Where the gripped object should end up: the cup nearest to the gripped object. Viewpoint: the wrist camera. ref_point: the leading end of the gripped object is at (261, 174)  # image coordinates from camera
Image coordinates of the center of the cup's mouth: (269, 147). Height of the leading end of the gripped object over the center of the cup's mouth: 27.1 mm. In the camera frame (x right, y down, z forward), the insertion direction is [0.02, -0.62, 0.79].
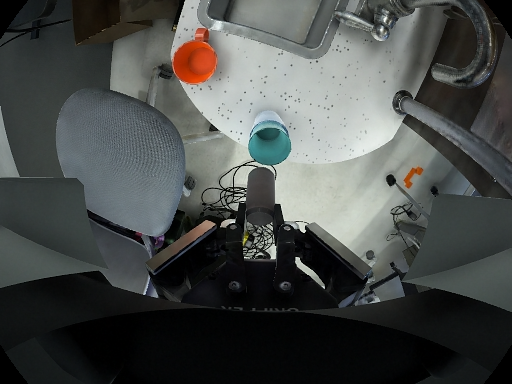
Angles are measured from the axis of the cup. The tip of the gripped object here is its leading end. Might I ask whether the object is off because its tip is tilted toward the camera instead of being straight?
Yes
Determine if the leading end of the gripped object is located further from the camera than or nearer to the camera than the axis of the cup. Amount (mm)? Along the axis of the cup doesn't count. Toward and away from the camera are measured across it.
Further, 18 mm
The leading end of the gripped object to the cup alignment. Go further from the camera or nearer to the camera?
Nearer
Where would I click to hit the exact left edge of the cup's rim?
(249, 148)
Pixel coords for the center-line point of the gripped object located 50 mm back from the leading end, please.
(259, 215)
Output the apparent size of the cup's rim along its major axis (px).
41 px
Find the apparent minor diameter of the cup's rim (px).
36 px
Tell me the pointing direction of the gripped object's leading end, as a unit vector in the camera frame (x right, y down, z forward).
[0.05, -0.78, 0.63]
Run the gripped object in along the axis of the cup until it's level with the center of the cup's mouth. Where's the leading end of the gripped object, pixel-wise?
(261, 162)
